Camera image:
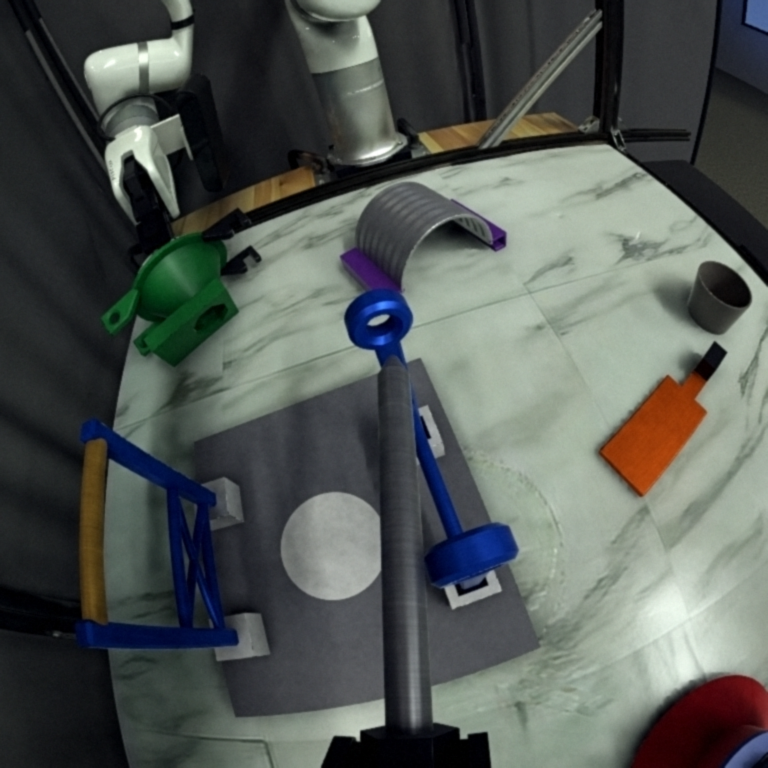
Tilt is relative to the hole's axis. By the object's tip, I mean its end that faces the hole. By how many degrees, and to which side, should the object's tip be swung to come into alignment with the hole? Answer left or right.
13.4 degrees, left

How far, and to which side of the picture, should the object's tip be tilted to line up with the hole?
13.4° to the left

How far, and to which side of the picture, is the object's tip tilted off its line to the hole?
13.4° to the right

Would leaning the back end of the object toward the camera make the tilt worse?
Yes

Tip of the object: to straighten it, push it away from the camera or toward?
Toward
